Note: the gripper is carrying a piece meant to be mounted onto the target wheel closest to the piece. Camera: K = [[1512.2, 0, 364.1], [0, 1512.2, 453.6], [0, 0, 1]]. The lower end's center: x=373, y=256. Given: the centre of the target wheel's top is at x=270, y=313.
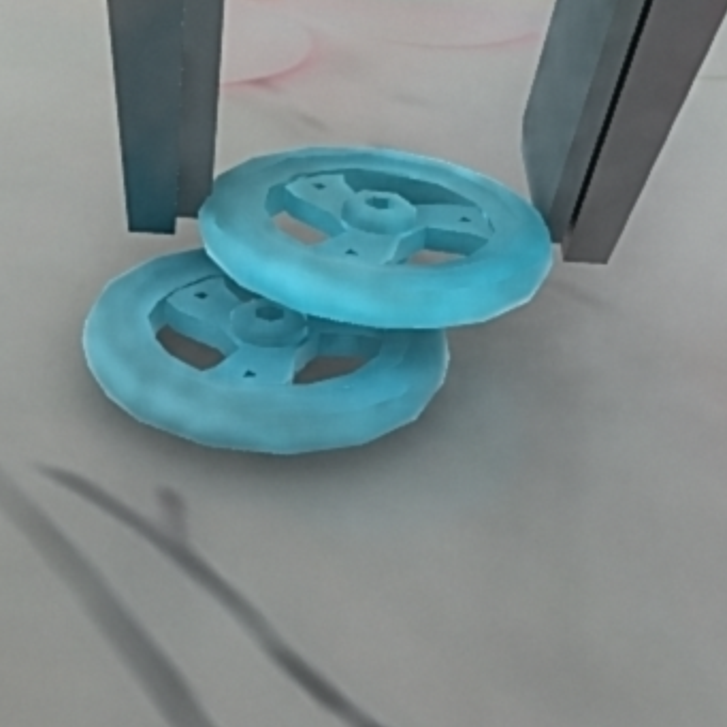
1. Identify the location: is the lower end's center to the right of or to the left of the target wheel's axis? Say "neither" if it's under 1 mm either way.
right
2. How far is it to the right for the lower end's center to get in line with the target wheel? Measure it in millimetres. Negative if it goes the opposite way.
-8.3
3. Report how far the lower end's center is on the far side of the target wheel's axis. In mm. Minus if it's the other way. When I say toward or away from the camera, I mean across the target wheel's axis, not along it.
8.3
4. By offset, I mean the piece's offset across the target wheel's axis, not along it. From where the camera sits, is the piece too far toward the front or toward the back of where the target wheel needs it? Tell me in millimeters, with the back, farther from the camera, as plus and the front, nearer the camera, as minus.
+8.3 mm
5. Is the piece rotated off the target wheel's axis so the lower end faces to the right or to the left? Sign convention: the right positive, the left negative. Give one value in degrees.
-1
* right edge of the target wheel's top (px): x=449, y=329
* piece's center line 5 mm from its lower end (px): x=379, y=203
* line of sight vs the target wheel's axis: 62°
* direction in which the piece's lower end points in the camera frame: [-0.11, 0.84, 0.53]
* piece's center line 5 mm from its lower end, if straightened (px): x=378, y=203
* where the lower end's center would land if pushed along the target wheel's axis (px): x=370, y=277
